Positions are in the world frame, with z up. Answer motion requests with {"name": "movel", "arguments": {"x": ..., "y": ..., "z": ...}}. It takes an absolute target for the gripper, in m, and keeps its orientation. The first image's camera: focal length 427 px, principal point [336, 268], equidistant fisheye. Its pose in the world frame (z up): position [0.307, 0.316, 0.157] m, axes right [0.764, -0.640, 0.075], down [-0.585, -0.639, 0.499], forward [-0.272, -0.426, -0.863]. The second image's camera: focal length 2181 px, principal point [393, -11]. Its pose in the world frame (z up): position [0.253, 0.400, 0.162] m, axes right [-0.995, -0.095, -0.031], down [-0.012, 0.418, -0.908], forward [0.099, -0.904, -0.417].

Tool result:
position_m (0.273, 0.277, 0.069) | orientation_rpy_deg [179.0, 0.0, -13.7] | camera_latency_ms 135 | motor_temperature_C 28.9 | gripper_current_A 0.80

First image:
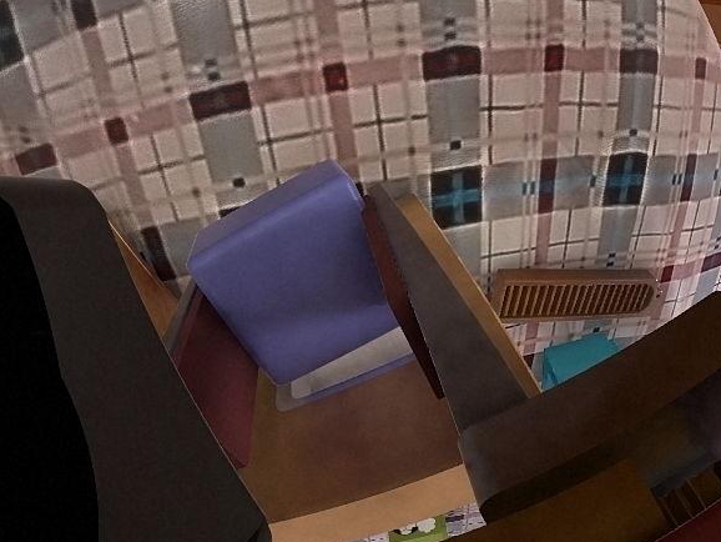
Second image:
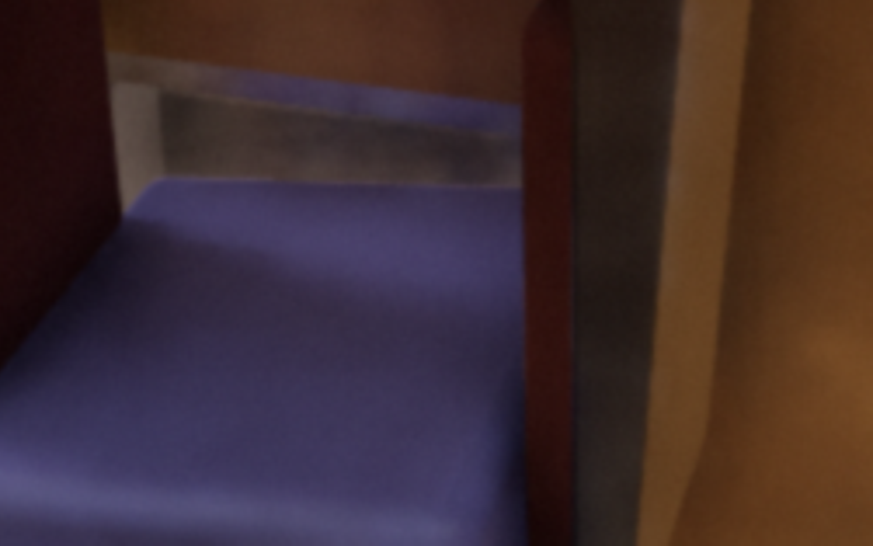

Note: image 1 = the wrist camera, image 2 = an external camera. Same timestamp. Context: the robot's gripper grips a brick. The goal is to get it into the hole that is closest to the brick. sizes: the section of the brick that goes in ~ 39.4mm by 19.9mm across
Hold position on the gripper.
{"name": "movel", "arguments": {"x": 0.273, "y": 0.277, "z": 0.069}}

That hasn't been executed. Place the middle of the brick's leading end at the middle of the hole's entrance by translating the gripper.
{"name": "movel", "arguments": {"x": 0.277, "y": 0.271, "z": 0.068}}
